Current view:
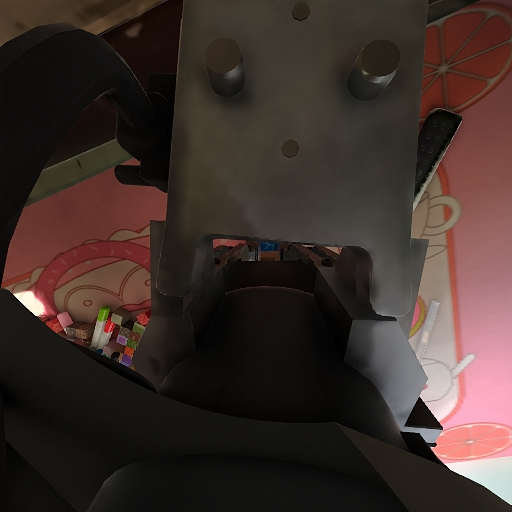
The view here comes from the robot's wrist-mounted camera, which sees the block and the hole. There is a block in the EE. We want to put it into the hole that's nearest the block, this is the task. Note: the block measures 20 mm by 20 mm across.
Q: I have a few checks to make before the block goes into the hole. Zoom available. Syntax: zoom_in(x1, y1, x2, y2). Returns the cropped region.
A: zoom_in(210, 190, 310, 290)
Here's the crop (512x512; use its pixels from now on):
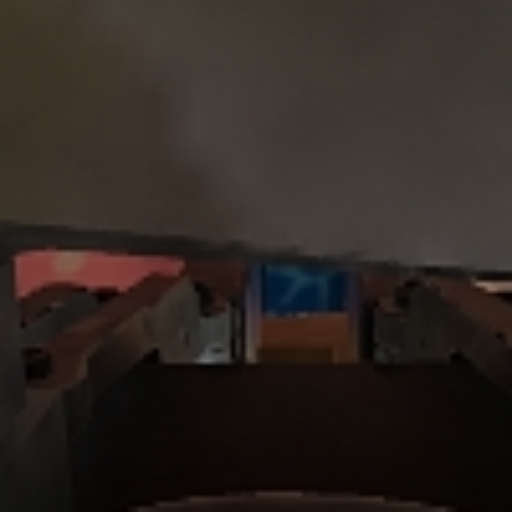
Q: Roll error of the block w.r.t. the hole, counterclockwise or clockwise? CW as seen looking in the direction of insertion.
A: counterclockwise
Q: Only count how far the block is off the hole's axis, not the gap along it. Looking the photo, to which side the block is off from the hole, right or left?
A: Right
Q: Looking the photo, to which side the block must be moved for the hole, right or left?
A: Left
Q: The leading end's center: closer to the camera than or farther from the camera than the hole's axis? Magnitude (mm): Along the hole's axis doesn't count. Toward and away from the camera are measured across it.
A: Unclear from this view: somewhere between 14.0 mm closer and 7.0 mm farther. A closer look or another angle would help.
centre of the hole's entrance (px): (289, 356)
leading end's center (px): (297, 306)
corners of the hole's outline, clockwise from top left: (245, 346), (334, 345), (338, 369), (239, 369)
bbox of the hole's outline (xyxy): [239, 345, 338, 369]
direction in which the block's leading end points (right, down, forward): [0.01, 0.97, 0.24]
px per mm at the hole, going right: 4.2
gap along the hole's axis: 13.6 mm
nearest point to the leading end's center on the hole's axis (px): (289, 300)
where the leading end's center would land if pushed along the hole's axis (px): (297, 364)
